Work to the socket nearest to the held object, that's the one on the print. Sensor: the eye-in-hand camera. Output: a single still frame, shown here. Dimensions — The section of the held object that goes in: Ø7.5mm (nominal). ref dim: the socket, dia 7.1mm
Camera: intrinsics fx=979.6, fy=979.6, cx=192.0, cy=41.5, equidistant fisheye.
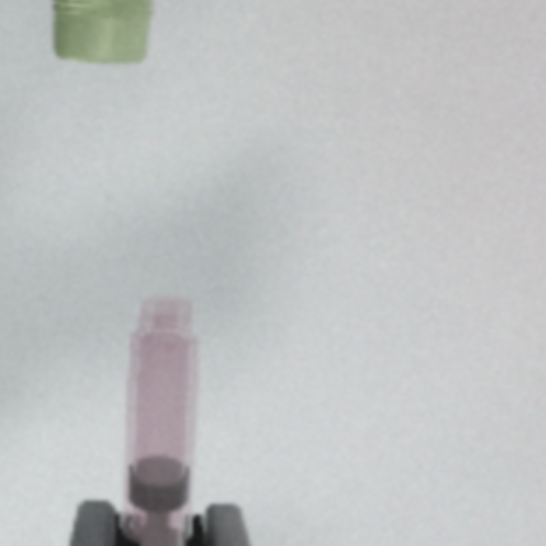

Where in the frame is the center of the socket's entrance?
(100, 57)
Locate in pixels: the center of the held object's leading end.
(166, 305)
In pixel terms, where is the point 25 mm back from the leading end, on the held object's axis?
(157, 511)
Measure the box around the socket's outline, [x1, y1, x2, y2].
[60, 51, 140, 63]
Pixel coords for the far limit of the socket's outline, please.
(102, 52)
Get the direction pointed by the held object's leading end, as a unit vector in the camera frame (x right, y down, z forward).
[0.05, -0.99, -0.12]
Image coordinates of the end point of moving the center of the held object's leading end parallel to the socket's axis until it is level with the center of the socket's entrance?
(181, 54)
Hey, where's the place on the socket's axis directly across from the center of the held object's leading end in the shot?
(88, 324)
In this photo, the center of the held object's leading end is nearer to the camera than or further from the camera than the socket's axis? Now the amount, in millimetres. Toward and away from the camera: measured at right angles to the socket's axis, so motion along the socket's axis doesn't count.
Can't tell exactly from this view: probably between 4 mm further and 14 mm further. A closer look or another angle would help.
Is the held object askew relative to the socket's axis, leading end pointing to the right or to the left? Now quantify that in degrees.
Left, 1°
